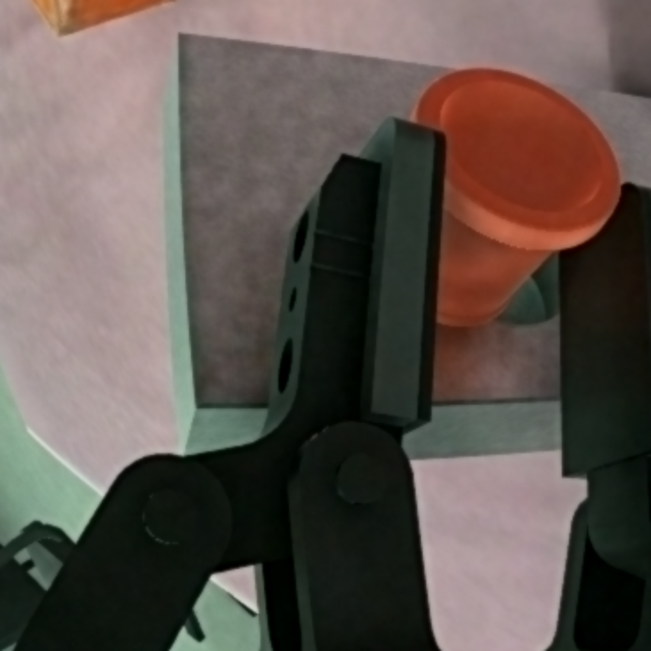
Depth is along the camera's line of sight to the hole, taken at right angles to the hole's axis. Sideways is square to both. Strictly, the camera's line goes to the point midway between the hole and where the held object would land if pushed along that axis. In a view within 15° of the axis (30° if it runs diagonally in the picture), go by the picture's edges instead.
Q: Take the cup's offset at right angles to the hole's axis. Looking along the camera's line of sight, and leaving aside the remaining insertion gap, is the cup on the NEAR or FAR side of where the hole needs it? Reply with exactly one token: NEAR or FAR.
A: NEAR
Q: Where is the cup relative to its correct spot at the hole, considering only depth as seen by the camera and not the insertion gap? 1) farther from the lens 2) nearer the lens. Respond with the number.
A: 2
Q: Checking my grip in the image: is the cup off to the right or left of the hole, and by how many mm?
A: Left, 6.1 mm
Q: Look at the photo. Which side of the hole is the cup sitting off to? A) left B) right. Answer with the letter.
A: A
